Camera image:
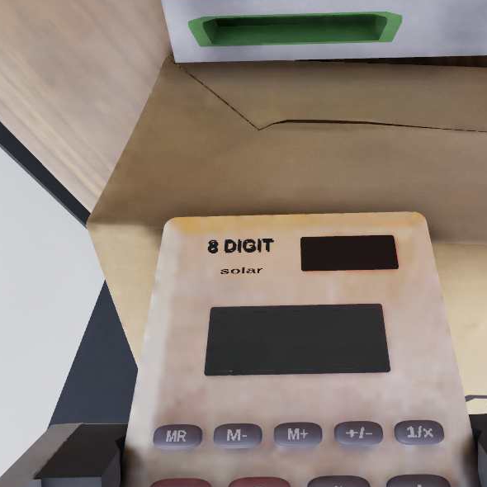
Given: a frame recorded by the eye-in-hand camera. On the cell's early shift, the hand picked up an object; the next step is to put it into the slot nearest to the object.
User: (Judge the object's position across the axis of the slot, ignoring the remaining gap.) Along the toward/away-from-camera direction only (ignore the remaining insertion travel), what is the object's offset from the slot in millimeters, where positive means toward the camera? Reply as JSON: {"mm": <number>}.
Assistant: {"mm": -10.0}
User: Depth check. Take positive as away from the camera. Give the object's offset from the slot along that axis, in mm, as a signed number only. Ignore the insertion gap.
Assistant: +10.0
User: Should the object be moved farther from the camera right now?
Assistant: No
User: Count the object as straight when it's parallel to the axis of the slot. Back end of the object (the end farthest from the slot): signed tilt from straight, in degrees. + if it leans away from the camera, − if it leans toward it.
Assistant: 10°
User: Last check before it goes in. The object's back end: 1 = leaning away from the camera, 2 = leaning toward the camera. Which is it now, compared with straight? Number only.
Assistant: 1
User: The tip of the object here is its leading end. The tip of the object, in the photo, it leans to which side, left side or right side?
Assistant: left
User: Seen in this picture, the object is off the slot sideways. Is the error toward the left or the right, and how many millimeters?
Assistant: Toward the right, 2.1 mm
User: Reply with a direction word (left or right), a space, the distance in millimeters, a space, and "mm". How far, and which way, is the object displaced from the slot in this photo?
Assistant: right 2.1 mm
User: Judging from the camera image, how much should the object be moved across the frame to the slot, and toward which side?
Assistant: 2.1 mm toward the left
